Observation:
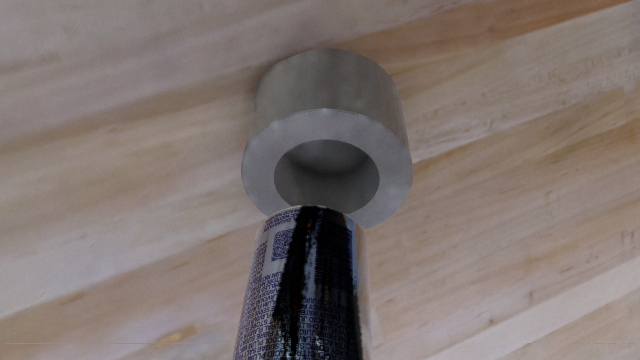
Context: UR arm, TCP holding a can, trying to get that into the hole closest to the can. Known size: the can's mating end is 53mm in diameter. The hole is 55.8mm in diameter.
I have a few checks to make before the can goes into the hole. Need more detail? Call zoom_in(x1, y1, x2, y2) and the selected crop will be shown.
zoom_in(140, 30, 470, 360)
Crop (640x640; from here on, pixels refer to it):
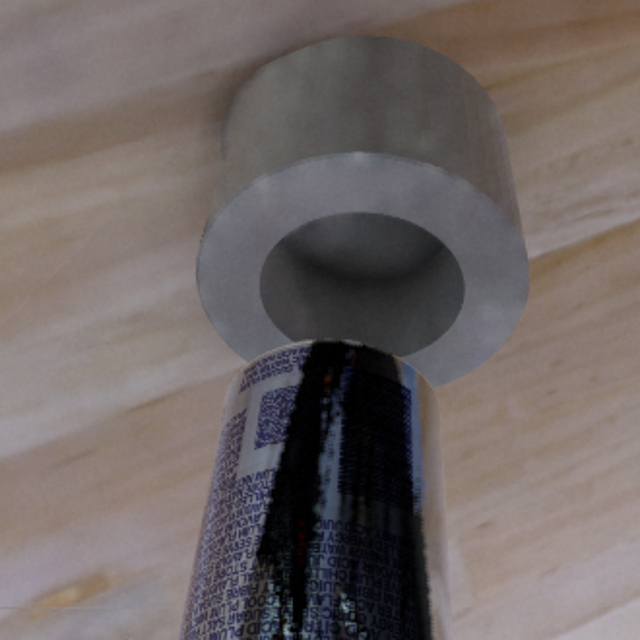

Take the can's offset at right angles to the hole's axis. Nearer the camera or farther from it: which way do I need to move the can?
Nearer the camera.

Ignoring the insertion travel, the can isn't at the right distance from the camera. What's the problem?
It's too far from the camera.

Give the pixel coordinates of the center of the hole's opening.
(361,293)

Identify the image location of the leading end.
(333,399)

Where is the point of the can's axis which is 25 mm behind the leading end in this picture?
(327,483)

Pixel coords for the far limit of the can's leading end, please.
(331,455)

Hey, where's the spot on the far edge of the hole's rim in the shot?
(356,362)

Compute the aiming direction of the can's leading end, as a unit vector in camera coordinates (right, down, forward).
[0.04, -0.67, 0.74]

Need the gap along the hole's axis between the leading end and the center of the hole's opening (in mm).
32

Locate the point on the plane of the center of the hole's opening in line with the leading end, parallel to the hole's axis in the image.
(340,309)

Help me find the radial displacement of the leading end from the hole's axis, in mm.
9
